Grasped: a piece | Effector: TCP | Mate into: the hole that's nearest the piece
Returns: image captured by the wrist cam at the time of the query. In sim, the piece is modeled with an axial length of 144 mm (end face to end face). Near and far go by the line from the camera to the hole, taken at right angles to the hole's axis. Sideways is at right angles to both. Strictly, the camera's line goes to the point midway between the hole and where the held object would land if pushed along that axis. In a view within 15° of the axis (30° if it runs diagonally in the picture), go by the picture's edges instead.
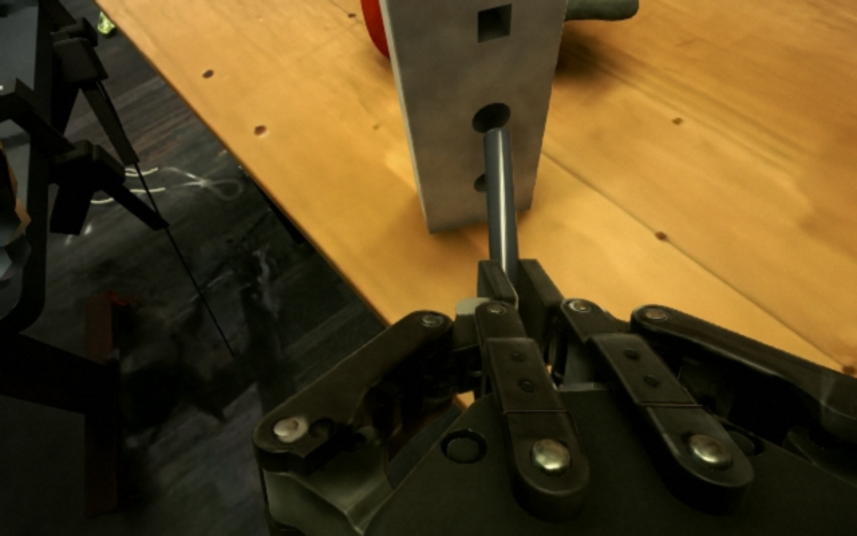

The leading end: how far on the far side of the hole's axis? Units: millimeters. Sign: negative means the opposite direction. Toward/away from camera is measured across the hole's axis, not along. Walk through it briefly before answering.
Leading end at (497, 132), hole at (491, 118)
Gap along the axis ≈ 11.3 mm
Pushed straight in, it lands at (489, 113)
Its miss has a component of 5.9 px nearer to the camera
Scale that way ≈ 1.62 px/mm
Offset = 5.9 / 1.62 = 3.6 mm
=> -3.6
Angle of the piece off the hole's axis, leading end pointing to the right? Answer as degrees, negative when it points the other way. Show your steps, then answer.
Leading end at (497, 132)
50 mm back along its center line: (504, 248)
If it were straight, that would be at (538, 232)
The difference has a component of 38.1 px to the left
At about 2.73 px/mm, that's 38.1 / 2.73 = 14.0 mm
Its back end leans asin(14.0 / 50) = 16° that way, so its leading end points to the right
=> +16
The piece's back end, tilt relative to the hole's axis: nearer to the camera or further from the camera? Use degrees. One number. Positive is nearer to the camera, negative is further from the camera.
-9
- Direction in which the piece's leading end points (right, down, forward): [-0.02, -0.97, 0.25]
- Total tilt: 18°
